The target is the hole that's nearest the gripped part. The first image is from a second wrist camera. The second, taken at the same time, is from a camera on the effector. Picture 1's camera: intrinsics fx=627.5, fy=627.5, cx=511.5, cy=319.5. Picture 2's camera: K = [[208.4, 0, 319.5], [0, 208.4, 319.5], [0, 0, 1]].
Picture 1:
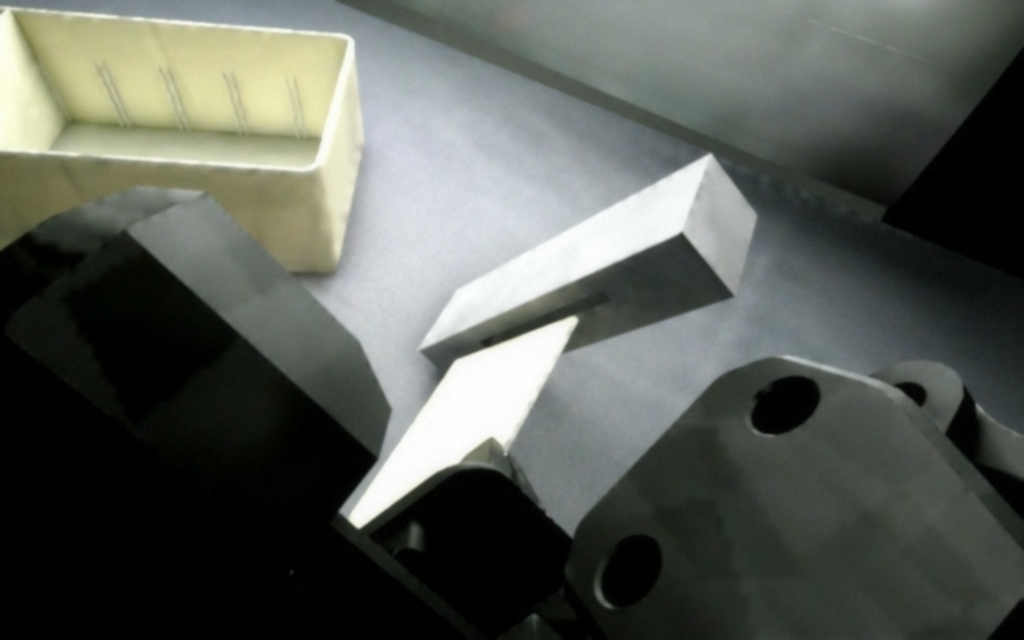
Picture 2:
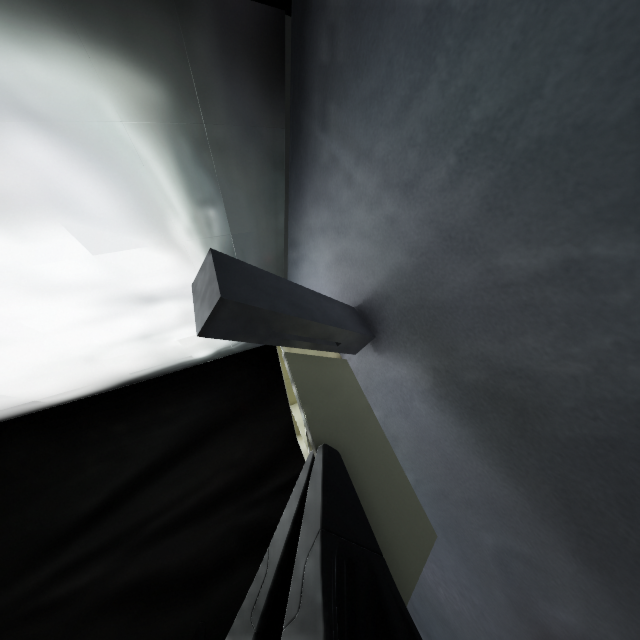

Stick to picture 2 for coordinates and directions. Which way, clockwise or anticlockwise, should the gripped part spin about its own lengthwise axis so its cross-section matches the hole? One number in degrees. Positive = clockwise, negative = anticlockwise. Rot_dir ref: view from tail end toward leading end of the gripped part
-1
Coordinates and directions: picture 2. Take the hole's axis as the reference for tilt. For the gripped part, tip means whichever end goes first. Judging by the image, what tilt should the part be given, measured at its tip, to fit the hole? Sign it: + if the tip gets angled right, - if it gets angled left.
-3°
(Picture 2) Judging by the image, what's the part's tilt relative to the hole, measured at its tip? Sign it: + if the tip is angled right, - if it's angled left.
3°
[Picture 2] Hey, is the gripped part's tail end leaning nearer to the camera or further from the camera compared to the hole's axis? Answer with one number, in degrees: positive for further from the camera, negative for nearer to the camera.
1
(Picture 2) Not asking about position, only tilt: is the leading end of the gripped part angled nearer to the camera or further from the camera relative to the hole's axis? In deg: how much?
nearer, 1°
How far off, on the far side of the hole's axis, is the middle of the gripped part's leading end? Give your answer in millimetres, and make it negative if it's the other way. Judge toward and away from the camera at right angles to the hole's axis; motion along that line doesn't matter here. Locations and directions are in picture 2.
6.4
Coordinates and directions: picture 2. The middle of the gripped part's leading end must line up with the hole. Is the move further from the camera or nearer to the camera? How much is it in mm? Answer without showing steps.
nearer, 6.4 mm
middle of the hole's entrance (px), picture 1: (538,323)
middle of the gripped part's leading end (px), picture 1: (511,342)
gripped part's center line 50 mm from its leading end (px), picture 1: (444,449)
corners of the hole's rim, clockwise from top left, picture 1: (479,341), (603,290), (612,300), (487,349)
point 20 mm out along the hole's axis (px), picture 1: (517,362)
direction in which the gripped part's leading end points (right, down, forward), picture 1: [0.42, -0.66, 0.62]
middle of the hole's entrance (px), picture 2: (310,340)
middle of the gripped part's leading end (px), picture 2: (318,356)
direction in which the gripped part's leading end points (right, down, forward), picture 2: [-0.37, -0.75, 0.55]
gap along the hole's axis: 11.5 mm
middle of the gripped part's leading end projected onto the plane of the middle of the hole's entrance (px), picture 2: (312,344)
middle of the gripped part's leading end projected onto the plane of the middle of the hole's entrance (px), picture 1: (523,320)
